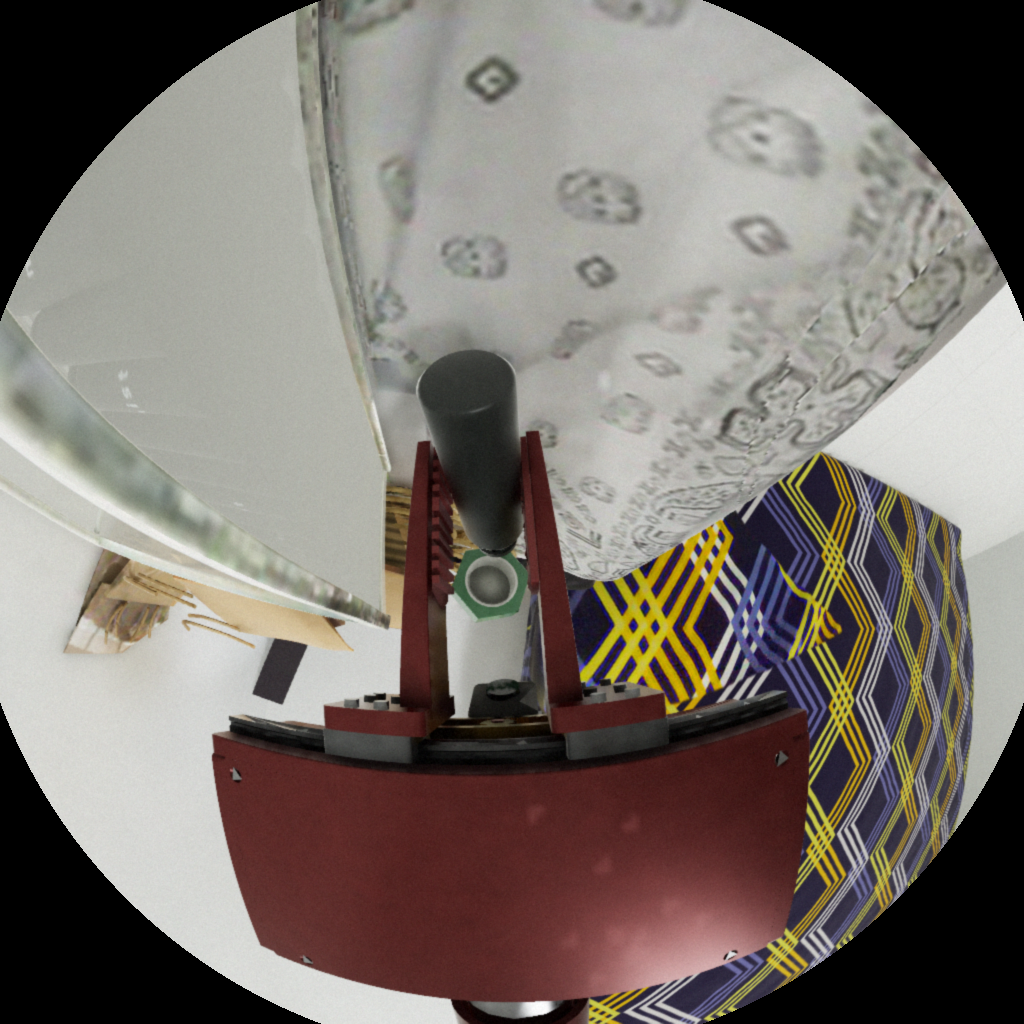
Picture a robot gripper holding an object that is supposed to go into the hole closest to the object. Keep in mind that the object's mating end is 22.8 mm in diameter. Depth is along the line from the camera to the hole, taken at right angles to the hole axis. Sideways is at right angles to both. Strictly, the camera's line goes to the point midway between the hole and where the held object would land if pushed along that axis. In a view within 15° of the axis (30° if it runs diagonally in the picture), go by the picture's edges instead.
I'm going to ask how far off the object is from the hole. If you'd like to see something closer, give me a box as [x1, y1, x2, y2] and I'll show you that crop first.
[360, 370, 650, 660]
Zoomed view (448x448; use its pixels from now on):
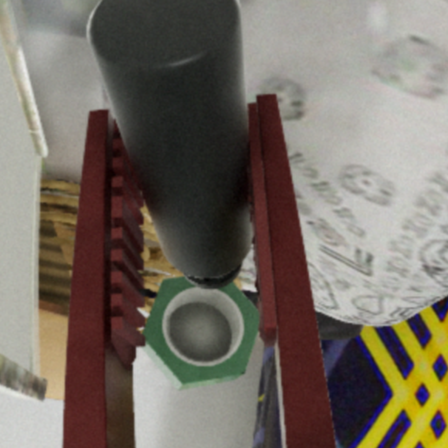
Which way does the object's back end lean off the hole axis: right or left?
Left
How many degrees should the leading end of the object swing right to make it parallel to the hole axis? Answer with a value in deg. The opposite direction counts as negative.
-14.8
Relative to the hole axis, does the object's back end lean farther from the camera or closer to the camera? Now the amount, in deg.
0.2° farther
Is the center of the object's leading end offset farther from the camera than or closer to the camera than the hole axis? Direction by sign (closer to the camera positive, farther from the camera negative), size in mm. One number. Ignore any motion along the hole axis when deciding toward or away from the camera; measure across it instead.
-8.1
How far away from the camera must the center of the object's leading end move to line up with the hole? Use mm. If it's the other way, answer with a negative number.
-8.1
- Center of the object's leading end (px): (211, 262)
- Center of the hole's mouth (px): (203, 325)
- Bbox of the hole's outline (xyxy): [166, 290, 239, 362]
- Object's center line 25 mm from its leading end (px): (202, 216)
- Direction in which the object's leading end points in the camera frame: [0.06, 0.49, 0.87]
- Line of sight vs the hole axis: 14.0°
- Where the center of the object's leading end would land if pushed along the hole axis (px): (197, 295)
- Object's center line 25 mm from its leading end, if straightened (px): (226, 228)
